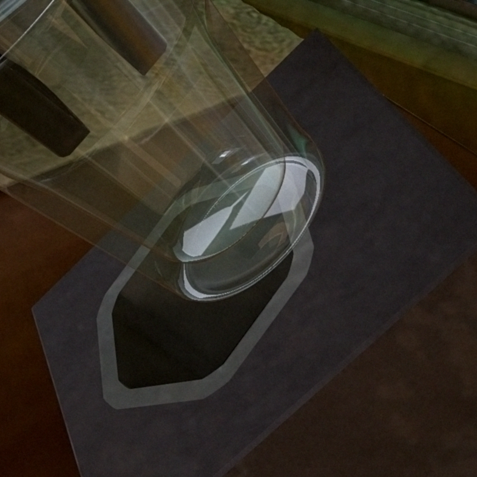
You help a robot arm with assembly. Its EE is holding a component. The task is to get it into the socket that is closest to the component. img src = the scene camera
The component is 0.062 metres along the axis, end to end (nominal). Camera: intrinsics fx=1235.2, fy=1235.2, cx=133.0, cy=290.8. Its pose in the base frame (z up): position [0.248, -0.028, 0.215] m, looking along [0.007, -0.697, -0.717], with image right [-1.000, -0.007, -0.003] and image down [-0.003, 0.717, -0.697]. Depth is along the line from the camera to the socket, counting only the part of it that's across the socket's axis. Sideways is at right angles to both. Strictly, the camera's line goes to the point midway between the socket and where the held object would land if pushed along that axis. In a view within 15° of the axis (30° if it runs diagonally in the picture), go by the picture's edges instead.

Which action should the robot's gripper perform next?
Tilt the component's tail end 4 deg nearer to the camera, pivoting on its leading end. Shift the component 15 mm toward the bottom of the picture and 6 mm further from the camera. Then push it straight in.
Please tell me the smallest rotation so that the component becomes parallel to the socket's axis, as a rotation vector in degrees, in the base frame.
[-3, 0, 3]
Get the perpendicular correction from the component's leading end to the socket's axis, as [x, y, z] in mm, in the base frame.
[11.7, 2.4, -10.7]
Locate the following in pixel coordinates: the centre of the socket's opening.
(196, 285)
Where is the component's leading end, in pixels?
(250, 224)
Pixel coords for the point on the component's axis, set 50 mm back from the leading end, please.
(53, 41)
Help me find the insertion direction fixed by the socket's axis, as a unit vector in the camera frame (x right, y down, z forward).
[0.68, 0.52, 0.52]
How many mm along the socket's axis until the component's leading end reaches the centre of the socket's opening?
4 mm
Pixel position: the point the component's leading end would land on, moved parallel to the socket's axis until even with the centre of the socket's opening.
(262, 235)
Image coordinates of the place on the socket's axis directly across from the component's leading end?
(184, 275)
